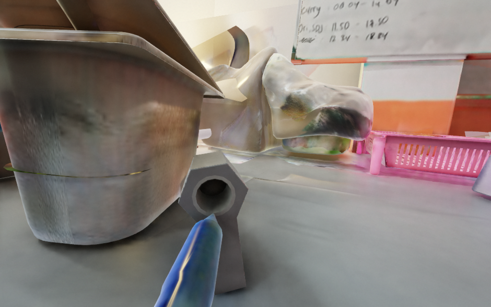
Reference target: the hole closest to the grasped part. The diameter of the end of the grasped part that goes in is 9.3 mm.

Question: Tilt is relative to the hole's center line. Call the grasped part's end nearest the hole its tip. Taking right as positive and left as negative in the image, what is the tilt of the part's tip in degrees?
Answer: 7°

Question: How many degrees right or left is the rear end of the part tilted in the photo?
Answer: 7° left.

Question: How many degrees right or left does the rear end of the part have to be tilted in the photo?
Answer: 7° right.

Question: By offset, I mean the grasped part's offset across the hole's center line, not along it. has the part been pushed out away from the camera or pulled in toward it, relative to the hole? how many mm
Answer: pushed out away from the camera, 7.0 mm

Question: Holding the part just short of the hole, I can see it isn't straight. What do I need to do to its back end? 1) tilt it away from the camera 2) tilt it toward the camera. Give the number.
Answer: 1

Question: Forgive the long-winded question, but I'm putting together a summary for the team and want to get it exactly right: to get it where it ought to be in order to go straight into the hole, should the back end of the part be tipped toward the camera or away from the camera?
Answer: Away

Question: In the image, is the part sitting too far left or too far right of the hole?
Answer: Left

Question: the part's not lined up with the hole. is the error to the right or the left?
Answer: to the left

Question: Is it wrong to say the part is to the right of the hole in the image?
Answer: Yes
